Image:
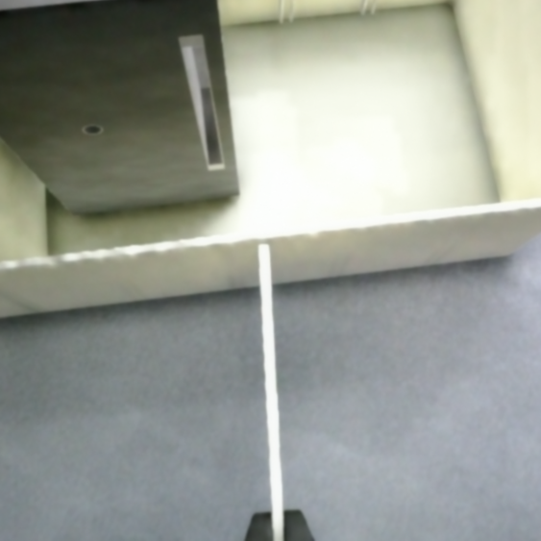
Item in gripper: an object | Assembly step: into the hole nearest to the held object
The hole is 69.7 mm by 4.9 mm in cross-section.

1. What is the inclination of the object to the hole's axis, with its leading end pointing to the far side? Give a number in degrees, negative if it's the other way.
-5

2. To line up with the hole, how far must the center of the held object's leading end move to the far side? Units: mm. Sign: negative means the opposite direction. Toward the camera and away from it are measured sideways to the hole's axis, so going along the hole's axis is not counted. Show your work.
Leading end at (265, 268), hole at (206, 116)
Gap along the axis ≈ 45.9 mm
Pushed straight in, it lands at (244, 111)
Its miss has a component of 1.2 px to the near side
Scale that way ≈ 1.67 px/mm
Offset = 1.2 / 1.67 = 0.7 mm
So: +0.7

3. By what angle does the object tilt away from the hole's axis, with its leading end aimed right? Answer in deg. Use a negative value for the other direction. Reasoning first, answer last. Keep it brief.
Leading end at (265, 268)
50 mm back along its center line: (276, 469)
If it were straight, that would be at (292, 469)
The difference has a component of 15.6 px left
At about 4.12 px/mm, that's 15.6 / 4.12 = 3.8 mm
Its back end leans asin(3.8 / 50) = 4° that way, so its leading end points right
So: +4

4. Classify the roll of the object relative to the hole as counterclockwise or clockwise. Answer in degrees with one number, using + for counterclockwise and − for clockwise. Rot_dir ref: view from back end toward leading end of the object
+1

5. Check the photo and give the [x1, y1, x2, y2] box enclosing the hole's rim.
[181, 45, 223, 165]

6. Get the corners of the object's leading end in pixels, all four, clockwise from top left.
(258, 245), (268, 244), (270, 283), (263, 283)

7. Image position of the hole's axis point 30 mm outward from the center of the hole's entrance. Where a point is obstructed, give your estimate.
(217, 216)

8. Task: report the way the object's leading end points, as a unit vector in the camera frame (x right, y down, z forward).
[-0.05, -0.98, 0.20]

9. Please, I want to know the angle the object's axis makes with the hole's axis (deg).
7°
